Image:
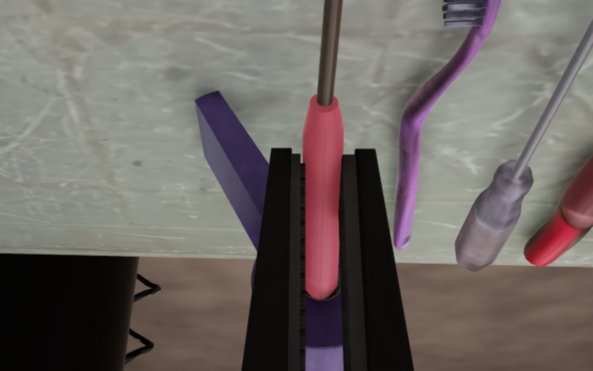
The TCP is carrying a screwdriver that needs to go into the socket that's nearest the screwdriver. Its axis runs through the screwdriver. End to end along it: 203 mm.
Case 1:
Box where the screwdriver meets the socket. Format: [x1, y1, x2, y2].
[240, 200, 390, 350]
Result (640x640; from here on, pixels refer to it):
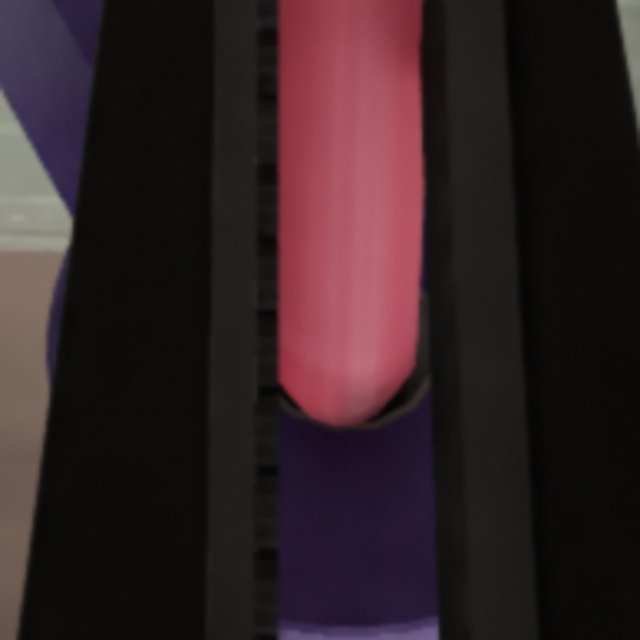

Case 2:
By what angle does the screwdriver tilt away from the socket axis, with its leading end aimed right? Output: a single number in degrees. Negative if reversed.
2

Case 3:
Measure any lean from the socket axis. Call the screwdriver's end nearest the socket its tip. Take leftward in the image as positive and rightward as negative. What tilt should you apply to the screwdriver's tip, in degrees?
2°

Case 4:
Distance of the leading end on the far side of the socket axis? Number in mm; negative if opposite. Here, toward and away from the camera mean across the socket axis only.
-4

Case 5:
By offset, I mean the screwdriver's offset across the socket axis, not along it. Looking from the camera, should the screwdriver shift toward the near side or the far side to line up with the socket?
Far side

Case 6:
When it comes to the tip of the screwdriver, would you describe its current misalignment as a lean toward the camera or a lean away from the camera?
Toward

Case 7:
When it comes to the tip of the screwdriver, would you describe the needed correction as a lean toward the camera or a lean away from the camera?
Away

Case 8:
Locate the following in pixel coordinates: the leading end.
(340, 381)

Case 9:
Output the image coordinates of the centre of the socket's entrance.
(345, 340)

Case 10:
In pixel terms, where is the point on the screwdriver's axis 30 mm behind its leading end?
(356, 109)

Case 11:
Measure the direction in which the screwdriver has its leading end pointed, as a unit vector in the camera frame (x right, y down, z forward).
[-0.01, 0.65, 0.76]

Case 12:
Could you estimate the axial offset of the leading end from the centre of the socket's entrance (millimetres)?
2 mm

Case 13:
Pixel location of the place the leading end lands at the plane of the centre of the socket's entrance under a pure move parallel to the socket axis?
(338, 392)
